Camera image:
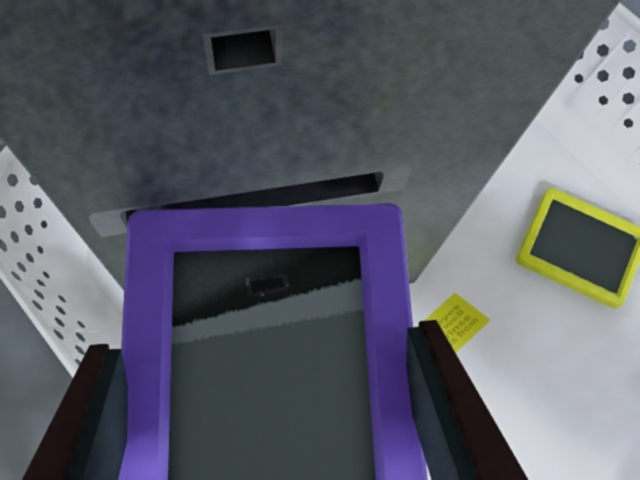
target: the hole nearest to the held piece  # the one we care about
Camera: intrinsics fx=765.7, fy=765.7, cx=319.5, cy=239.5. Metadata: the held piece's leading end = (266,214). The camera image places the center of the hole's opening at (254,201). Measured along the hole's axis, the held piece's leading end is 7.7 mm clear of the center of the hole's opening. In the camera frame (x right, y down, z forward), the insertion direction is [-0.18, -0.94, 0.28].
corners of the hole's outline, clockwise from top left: (117,212), (385,170), (378,191), (128,230)
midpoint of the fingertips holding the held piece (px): (267,355)
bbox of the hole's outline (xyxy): [117, 170, 385, 230]
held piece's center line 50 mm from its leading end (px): (270,404)
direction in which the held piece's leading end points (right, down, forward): [-0.05, -0.93, 0.37]
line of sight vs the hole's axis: 70.0°
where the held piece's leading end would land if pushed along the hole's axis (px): (261,187)
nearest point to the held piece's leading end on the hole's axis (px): (259,227)
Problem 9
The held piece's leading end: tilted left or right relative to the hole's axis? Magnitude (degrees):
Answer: right, 8.0°
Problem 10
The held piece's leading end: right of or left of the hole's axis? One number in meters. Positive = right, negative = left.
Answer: +0.0025
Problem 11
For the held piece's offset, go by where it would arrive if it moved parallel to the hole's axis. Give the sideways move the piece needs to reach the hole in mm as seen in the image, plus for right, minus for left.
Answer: -2.5 mm
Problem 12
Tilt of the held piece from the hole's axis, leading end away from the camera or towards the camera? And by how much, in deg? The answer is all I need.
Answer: away, 5.2°
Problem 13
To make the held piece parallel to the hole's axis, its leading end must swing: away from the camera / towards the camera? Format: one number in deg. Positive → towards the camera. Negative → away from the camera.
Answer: +5.2
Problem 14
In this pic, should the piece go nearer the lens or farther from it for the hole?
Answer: Farther
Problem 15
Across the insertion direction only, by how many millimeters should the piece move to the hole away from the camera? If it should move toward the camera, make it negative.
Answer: +10.1 mm
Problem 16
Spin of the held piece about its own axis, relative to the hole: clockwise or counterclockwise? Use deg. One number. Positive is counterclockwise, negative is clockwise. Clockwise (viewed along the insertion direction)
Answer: +0.9
